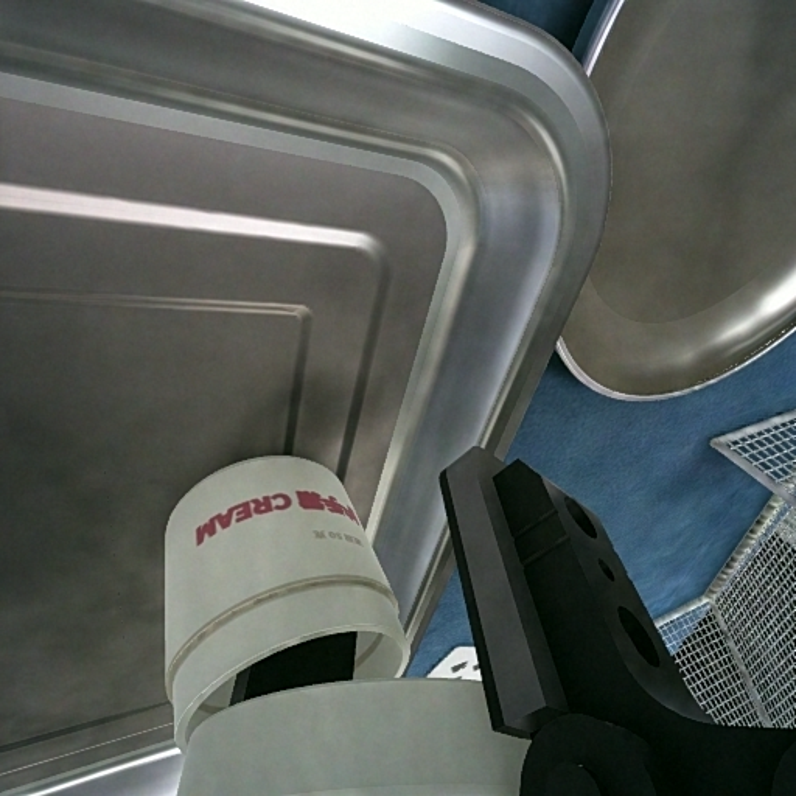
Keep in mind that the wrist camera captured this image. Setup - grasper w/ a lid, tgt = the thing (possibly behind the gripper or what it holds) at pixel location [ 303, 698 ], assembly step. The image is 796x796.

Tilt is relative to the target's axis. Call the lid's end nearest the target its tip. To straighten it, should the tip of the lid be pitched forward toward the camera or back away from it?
The tip should be pitched back away from the camera.
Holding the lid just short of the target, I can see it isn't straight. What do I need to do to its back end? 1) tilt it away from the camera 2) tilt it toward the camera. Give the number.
2
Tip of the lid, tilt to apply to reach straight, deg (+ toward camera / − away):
-4°
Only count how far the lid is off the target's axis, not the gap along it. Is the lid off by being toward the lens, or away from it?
Toward the lens, 23 mm.
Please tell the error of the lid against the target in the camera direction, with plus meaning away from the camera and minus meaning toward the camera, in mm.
-23 mm
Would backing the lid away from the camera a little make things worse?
No
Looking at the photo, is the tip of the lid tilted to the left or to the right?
To the right.
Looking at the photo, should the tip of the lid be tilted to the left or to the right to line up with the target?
To the left.
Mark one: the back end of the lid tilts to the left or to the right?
left
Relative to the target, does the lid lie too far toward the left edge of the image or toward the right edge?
It lies too far toward the right edge.
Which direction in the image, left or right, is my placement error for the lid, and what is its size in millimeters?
Right, 11 mm
